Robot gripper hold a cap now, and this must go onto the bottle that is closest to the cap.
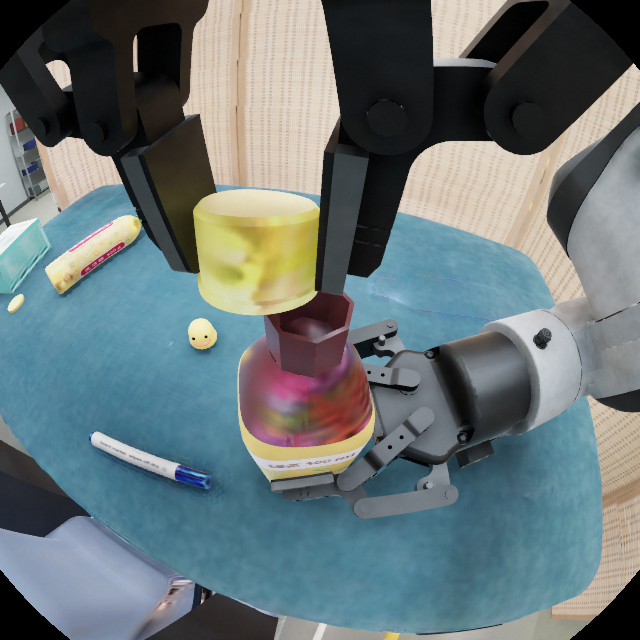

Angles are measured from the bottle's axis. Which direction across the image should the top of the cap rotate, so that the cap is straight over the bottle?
Left
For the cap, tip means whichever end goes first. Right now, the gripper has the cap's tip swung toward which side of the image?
Left
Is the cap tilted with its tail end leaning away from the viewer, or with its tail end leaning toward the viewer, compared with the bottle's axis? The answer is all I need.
away
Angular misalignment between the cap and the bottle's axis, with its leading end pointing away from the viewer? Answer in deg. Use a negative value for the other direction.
-11.9
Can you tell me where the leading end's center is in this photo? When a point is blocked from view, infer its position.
(258, 282)
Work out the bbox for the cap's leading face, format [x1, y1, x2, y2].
[199, 257, 318, 317]
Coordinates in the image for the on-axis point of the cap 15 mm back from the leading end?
(258, 230)
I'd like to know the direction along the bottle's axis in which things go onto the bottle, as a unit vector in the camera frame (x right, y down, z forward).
[-0.07, 0.66, 0.75]
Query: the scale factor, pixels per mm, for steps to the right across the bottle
3.3
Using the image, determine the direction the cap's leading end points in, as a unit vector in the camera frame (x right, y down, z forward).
[-0.10, 0.80, 0.59]
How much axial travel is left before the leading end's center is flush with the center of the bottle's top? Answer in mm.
9 mm
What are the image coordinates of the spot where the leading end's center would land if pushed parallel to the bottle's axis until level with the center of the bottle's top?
(261, 305)
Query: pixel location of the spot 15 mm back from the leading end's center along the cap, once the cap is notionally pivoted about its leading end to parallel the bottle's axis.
(254, 235)
